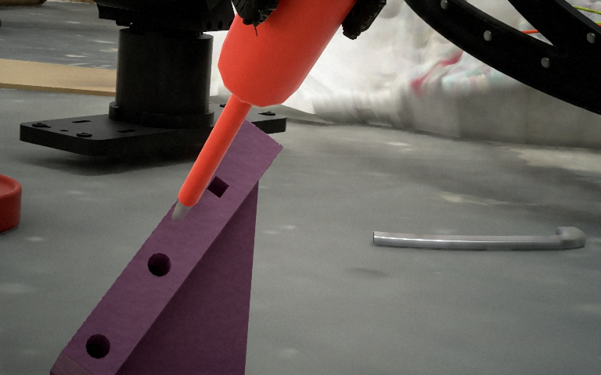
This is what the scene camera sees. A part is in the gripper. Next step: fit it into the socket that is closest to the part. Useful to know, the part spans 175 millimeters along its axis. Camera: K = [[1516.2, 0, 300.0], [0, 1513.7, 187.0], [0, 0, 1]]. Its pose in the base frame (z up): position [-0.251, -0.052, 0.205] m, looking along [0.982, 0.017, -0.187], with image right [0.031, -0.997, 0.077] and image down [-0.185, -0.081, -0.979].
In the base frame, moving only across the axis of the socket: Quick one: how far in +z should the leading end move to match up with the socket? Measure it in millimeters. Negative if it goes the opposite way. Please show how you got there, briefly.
Move right ≈ -2.1 mm, along [0.25, -0.97, -0.04]
Move down in the image ≈ 10.4 mm, along [-0.46, -0.08, -0.89]
z: -2.1 × -0.04 + 10.4 × -0.89 = -9.2 mm
Answer: -9.2

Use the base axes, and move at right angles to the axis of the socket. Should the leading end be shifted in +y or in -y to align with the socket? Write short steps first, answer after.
Move right ≈ -2.1 mm, along [0.25, -0.97, -0.04]
Move down in the image ≈ 10.4 mm, along [-0.46, -0.08, -0.89]
y: -2.1 × -0.97 + 10.4 × -0.08 = 1.2 mm
Answer: +y

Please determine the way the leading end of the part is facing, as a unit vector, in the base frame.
[0.75, 0.27, -0.60]

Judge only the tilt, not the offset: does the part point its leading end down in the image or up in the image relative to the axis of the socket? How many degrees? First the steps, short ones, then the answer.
Leading end at (177, 217)
50 mm back along its center line: (219, 140)
If it were straight, that would be at (210, 168)
The difference has a component of 29.6 px up in the image
At about 3.61 px/mm, that's 29.6 / 3.61 = 8.2 mm
Its back end leans asin(8.2 / 50) = 9° that way, so its leading end points down in the image
Answer: Down, 9°

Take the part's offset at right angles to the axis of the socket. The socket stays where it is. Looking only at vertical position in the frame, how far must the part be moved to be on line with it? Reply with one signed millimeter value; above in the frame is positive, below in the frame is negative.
-10.4 mm

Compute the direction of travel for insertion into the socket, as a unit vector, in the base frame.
[0.85, 0.24, -0.46]

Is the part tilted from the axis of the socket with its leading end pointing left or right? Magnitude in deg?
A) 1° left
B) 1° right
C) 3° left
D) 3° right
C

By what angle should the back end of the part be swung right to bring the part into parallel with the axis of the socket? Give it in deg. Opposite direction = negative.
-3

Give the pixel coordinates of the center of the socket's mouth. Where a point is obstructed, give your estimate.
(159, 264)

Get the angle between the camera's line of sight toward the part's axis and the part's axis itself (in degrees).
28°

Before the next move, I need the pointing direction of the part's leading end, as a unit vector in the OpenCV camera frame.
[-0.29, 0.43, 0.86]

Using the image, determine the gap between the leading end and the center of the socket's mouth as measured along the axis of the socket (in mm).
16.7 mm

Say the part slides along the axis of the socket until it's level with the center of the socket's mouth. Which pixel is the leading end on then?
(167, 231)
